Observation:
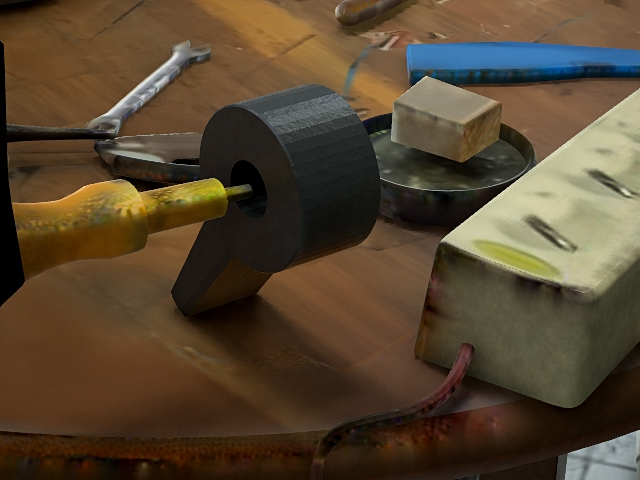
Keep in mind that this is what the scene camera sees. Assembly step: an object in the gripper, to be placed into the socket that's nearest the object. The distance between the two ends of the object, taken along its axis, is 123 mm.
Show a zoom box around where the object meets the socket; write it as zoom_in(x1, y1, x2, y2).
zoom_in(110, 80, 300, 270)
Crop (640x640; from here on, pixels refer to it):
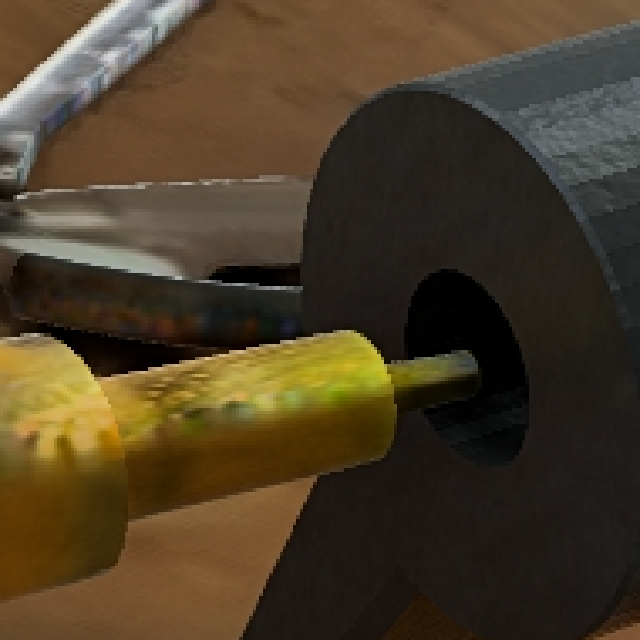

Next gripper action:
Tilt the object's tail end 4 deg down in the image, pivoting on its leading end. Then guide it straight in.

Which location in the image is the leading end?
x=466, y=374

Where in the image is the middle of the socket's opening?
x=466, y=371

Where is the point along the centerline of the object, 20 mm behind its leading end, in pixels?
x=268, y=416

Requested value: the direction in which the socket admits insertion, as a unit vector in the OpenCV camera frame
[0.78, -0.26, 0.57]

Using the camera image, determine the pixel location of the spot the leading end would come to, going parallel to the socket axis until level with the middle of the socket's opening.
x=470, y=373

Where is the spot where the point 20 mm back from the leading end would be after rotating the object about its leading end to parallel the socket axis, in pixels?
x=270, y=433

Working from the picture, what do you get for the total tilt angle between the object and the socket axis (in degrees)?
4
